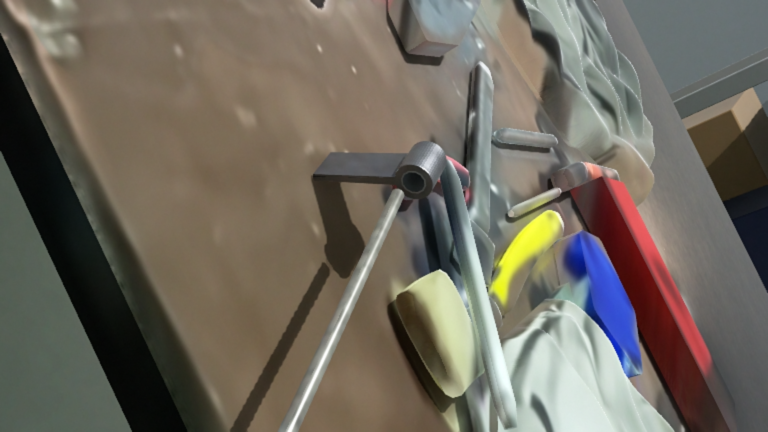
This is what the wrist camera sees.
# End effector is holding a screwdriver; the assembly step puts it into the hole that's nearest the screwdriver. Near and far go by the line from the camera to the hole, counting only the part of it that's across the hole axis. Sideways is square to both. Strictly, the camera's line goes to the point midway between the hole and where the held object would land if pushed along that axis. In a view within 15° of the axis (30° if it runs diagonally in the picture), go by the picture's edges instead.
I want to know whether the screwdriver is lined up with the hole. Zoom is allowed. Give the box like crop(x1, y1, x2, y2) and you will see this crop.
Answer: crop(360, 160, 460, 260)
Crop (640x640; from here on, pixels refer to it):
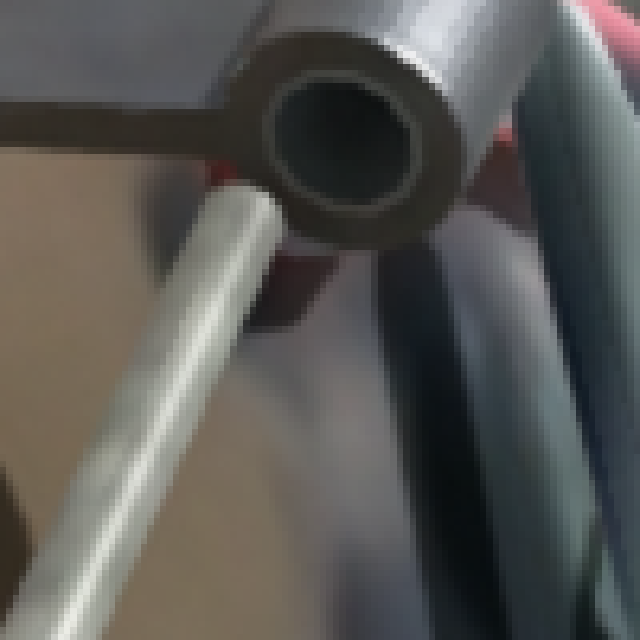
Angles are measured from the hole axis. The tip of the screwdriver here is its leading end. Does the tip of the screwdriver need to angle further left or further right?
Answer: Further right
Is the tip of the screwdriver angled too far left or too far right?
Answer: Too far left
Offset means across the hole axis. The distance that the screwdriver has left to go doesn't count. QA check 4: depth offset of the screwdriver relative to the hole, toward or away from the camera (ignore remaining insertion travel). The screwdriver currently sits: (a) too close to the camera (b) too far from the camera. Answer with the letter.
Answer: b
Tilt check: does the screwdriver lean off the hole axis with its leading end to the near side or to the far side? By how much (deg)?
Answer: 0°
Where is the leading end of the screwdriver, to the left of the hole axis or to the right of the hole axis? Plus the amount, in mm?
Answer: left, 3 mm
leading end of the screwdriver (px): (242, 219)
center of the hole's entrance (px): (342, 142)
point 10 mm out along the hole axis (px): (291, 226)
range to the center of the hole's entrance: 31.7 cm
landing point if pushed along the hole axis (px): (286, 148)
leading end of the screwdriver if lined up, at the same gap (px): (299, 213)
